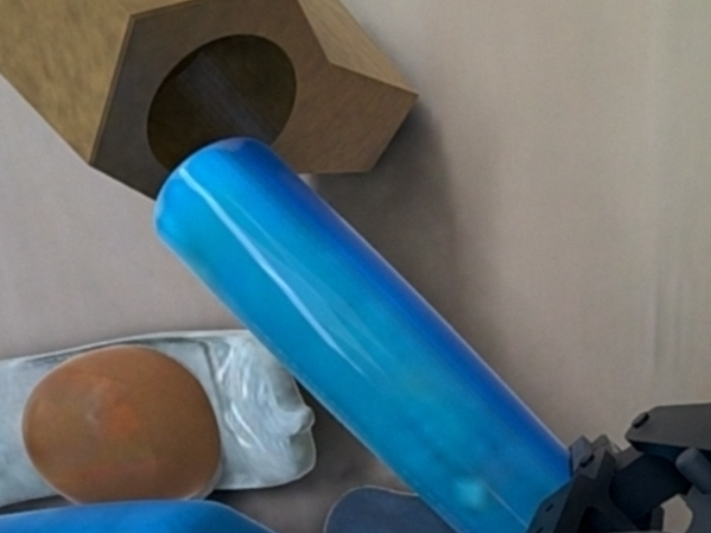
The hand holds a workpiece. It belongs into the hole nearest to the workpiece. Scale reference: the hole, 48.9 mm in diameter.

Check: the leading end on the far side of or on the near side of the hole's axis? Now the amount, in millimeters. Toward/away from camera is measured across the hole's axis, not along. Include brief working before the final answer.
Leading end at [217, 194], hole at [228, 114]
Gap along the axis ≈ 11.5 mm
Pushed straight in, it lands at [189, 164]
Its miss has a component of 13.9 px to the far side
Scale that way ≈ 2.4 px/mm
Offset = 13.9 / 2.4 = 5.8 mm
Final answer: Far side, 5.8 mm
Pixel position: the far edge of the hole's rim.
[260, 155]
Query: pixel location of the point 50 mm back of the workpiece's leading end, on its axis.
[338, 315]
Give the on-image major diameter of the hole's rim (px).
168 px
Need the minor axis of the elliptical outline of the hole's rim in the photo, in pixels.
124 px
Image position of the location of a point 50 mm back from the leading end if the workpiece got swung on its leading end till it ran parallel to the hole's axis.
[333, 319]
